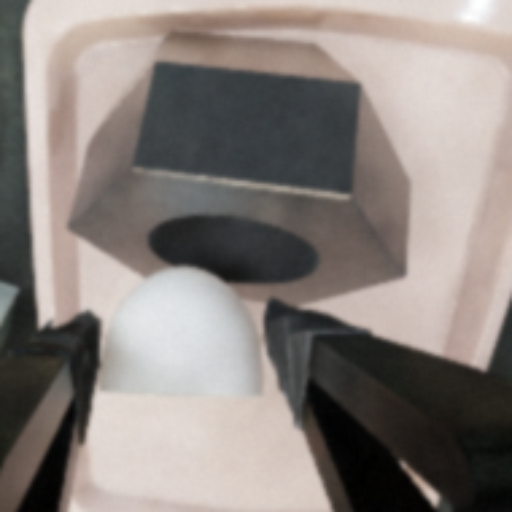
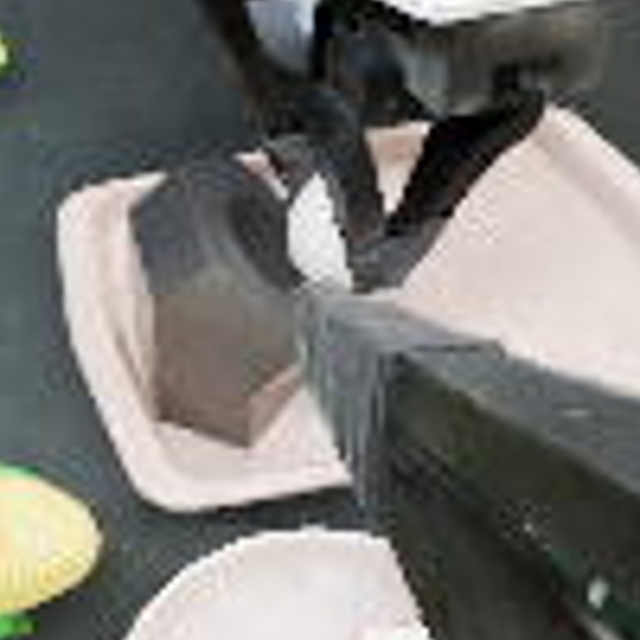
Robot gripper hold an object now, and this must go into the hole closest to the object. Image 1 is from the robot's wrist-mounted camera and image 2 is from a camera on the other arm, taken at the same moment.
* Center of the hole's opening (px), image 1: (230, 253)
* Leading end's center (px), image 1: (183, 267)
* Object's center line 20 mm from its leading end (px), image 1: (181, 350)
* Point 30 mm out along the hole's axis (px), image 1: (211, 377)
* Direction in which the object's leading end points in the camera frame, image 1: [0.03, -0.98, 0.18]
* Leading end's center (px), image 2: (299, 268)
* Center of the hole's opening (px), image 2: (274, 246)
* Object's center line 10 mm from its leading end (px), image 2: (325, 249)
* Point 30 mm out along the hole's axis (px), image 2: (346, 190)
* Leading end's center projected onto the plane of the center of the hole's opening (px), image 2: (289, 276)
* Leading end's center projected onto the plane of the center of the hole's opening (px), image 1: (186, 251)
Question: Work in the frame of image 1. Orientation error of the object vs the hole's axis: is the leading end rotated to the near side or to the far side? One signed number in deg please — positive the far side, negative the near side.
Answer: -9
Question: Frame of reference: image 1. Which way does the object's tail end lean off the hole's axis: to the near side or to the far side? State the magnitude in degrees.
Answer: Far side, 9°
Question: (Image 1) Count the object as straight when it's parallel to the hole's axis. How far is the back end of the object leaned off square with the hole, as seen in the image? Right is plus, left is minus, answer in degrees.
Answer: 8°
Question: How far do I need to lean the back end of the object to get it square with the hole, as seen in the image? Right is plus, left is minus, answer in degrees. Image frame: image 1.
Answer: -8°
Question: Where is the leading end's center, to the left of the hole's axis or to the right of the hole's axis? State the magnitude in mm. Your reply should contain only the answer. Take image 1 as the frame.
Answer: Left, 10.5 mm
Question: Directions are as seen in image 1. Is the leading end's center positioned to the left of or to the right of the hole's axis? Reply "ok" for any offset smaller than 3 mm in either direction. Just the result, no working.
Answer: Left
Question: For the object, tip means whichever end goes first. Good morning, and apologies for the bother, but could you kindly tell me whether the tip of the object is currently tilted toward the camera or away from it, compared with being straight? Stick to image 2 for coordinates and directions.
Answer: Toward
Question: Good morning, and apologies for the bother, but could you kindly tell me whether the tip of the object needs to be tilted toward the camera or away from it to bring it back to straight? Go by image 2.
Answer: Away
